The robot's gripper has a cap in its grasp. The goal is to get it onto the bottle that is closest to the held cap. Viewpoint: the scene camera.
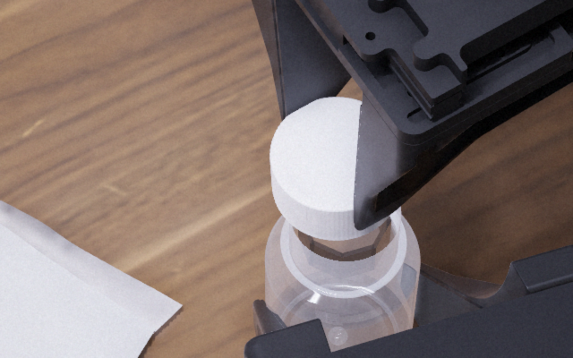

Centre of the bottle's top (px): (345, 216)
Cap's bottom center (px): (336, 183)
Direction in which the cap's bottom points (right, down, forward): [0.04, 0.48, 0.88]
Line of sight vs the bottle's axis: 30 degrees
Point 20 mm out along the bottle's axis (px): (347, 180)
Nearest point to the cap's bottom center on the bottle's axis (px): (345, 210)
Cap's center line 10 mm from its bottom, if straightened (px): (337, 164)

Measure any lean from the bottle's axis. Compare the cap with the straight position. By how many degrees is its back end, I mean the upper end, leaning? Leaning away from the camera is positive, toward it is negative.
-3°

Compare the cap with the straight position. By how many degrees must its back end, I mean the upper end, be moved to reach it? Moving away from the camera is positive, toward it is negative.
+3°

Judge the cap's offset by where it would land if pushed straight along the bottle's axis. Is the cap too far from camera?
Yes

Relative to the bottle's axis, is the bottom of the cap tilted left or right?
Right

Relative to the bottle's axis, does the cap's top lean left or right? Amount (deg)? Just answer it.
Left, 2 degrees
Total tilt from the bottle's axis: 4 degrees
